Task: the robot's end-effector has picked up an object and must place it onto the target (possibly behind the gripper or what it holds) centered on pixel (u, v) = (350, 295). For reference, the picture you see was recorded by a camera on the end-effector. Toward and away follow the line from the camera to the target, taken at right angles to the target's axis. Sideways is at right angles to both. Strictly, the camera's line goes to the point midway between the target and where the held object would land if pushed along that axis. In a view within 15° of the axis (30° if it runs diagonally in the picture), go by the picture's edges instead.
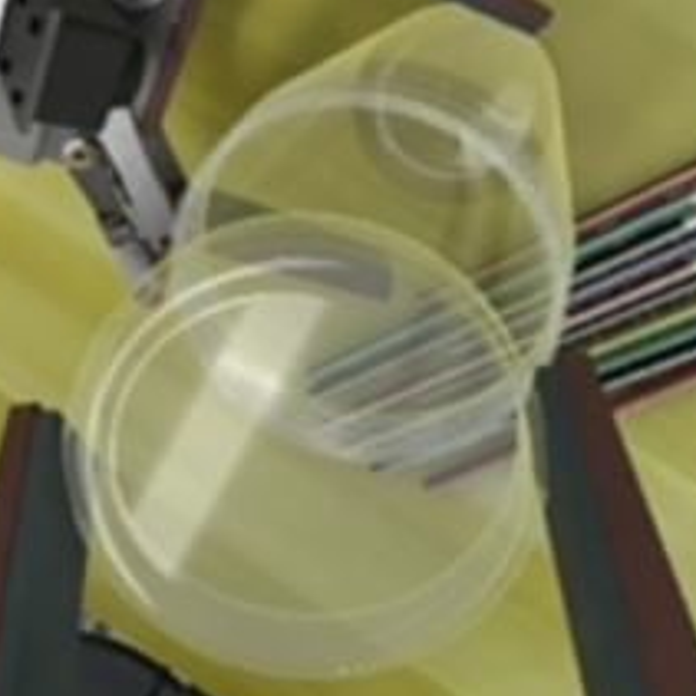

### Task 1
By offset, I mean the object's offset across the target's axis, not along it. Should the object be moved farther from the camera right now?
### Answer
No
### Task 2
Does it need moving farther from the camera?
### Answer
No.
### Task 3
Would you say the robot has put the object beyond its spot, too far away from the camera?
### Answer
Yes
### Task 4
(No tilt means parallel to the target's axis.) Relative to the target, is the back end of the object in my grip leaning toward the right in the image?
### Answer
Yes
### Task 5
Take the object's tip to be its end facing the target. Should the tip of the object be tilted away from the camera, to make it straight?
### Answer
No
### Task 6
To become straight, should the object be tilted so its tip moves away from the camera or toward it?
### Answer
It should be tilted so its tip moves toward the camera.
